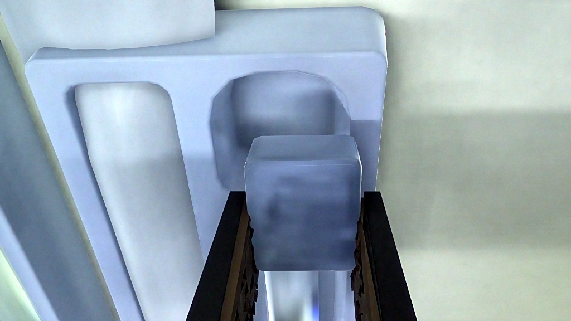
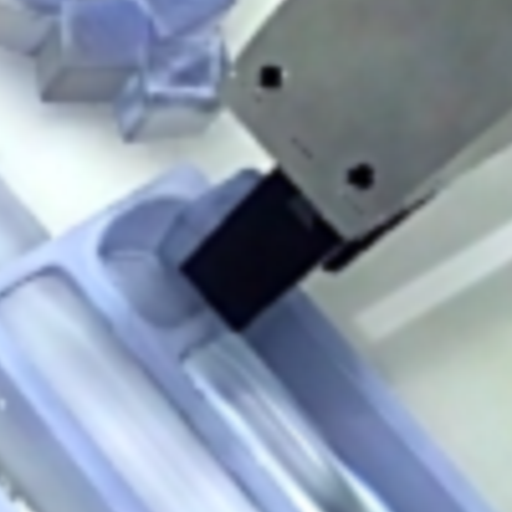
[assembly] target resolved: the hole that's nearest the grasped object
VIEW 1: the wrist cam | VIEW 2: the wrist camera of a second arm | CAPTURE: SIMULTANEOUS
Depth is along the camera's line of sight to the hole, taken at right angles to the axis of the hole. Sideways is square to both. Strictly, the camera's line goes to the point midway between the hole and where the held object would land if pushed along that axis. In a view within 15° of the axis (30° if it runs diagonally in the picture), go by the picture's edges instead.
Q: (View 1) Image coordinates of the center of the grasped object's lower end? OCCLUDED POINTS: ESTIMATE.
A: (304,187)
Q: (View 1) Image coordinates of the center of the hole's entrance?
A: (281,146)
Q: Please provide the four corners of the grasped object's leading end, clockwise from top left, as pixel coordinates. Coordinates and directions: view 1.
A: (251,134), (355,132), (353,236), (258,236)
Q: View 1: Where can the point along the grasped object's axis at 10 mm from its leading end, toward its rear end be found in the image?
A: (303,204)
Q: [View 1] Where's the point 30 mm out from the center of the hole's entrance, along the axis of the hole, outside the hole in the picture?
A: (276,219)
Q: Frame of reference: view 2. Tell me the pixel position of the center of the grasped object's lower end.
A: (224,264)
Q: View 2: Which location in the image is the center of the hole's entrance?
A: (174,262)
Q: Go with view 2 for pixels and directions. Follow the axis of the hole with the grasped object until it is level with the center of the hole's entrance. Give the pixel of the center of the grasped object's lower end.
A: (211,276)
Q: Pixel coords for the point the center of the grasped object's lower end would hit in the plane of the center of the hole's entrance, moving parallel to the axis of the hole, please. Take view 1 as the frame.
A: (304,174)
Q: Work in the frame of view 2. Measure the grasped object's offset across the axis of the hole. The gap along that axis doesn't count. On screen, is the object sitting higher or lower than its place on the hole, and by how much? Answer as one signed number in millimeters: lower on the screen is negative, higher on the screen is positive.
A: -11.0 mm
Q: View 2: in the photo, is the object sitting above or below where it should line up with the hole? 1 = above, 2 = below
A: 2
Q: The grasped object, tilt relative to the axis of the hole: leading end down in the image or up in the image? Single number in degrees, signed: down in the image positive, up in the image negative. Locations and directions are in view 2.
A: 11
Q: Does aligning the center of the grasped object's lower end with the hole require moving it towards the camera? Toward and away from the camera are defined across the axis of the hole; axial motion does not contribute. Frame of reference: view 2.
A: yes
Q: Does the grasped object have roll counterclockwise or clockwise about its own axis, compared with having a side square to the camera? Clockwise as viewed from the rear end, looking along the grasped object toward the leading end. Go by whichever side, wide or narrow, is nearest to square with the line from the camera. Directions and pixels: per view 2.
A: clockwise
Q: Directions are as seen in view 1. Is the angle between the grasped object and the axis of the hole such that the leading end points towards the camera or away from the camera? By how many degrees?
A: 11° away
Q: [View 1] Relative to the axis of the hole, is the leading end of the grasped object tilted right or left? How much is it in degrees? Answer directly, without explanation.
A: 2° right
